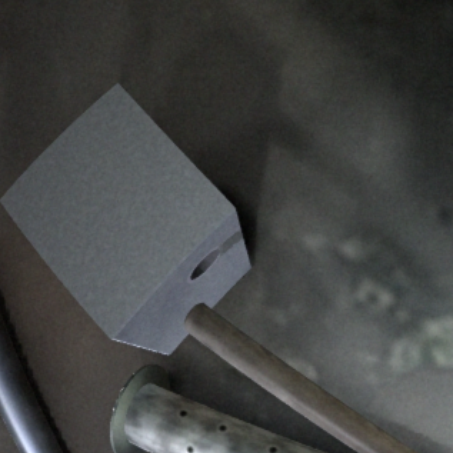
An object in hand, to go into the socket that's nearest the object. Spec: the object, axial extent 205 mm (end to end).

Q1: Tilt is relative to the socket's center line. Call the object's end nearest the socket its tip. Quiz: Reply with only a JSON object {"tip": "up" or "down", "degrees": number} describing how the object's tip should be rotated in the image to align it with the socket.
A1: {"tip": "up", "degrees": 9.5}
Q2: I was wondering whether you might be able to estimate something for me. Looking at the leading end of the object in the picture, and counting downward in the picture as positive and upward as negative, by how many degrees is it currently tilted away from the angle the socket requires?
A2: +9.5°
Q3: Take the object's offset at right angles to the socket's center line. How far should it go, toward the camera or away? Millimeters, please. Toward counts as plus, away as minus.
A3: -5.3 mm
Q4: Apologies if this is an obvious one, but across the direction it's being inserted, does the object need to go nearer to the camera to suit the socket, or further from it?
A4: further
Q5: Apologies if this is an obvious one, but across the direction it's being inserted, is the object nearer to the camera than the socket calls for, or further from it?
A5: nearer
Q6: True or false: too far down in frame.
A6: True
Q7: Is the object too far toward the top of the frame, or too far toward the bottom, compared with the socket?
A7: Too far toward the bottom
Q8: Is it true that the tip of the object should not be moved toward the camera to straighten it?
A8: No
